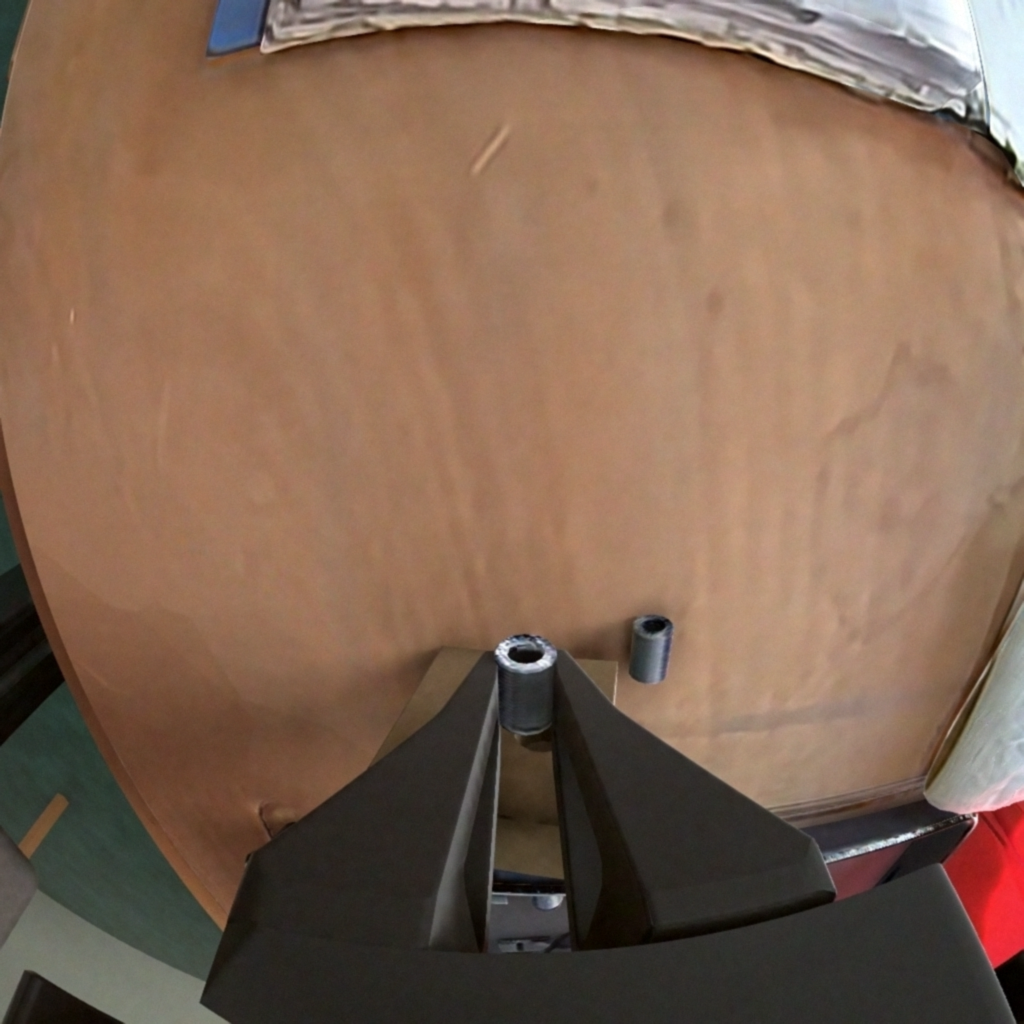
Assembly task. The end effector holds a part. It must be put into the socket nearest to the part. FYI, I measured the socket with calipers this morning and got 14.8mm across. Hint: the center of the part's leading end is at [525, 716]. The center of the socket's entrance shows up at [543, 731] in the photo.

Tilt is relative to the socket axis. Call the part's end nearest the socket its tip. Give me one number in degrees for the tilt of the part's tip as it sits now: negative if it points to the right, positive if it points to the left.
+2.0°
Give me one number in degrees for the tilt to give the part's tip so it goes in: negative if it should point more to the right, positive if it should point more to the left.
-2.0°
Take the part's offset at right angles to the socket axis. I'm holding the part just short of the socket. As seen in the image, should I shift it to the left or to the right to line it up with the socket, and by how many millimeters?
To the right, 4.0 mm
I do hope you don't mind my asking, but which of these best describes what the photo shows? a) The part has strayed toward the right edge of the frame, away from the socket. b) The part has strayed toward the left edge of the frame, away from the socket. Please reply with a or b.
b
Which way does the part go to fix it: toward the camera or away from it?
Away from the camera, 11.1 mm.
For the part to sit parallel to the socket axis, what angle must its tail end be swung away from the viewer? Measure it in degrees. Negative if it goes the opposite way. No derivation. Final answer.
+2.7
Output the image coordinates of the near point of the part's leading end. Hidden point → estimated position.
[525, 737]
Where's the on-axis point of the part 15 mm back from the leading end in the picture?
[525, 664]
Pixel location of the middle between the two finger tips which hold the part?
[524, 671]
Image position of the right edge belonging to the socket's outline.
[571, 730]
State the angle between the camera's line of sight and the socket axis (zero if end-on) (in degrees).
45.4 degrees
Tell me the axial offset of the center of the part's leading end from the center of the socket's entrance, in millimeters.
16.1 mm
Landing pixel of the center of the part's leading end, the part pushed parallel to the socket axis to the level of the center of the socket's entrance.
[527, 763]
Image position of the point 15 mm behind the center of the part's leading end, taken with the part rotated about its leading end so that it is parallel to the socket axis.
[523, 662]
